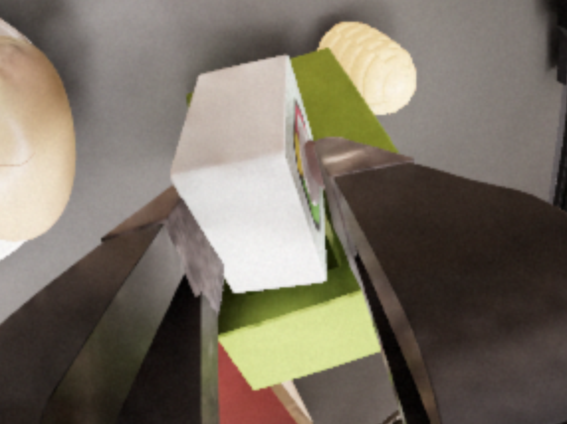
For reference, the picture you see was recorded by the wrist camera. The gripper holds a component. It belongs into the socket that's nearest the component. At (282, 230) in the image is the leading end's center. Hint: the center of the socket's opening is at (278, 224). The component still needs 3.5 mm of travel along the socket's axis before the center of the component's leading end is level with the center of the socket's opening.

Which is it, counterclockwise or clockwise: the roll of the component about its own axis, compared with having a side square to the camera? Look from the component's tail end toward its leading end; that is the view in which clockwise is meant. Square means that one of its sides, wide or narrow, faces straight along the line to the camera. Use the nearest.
Clockwise

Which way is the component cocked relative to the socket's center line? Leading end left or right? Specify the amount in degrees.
0.7 degrees right

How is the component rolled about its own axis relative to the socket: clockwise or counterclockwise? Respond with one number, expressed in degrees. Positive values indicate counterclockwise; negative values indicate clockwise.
-13.7

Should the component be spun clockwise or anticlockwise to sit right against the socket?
anticlockwise

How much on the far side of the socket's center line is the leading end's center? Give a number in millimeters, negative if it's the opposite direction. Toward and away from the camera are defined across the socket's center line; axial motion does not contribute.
-5.4

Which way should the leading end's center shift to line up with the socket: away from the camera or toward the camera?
Away

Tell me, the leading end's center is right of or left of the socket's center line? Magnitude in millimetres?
0.3 mm right

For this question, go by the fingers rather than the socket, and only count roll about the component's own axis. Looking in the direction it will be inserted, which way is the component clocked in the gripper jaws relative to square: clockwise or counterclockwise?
Clockwise

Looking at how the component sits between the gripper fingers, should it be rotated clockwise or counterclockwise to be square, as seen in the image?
Counterclockwise
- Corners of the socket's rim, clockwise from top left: (224, 192), (306, 165), (344, 264), (245, 296)
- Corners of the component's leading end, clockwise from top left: (246, 186), (322, 173), (327, 284), (234, 295)
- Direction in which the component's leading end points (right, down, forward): [0.28, 0.68, 0.68]
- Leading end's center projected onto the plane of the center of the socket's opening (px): (285, 239)
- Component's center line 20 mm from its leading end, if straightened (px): (259, 168)
